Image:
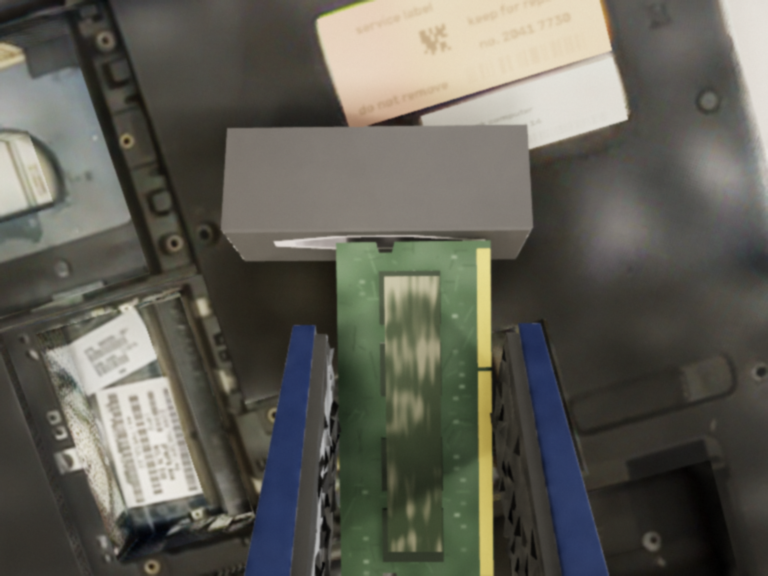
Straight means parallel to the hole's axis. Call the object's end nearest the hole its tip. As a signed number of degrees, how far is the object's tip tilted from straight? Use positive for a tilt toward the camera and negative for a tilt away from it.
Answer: +16.1°

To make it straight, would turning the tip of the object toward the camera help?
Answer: No

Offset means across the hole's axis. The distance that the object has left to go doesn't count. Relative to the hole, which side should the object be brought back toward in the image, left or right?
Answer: Left

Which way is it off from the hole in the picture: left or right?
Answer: Right

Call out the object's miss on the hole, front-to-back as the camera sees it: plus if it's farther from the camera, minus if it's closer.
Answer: -3.5 mm

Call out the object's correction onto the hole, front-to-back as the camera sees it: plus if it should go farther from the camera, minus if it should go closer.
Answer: +3.5 mm

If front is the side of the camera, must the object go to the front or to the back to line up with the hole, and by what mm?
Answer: To the back, 3.5 mm.
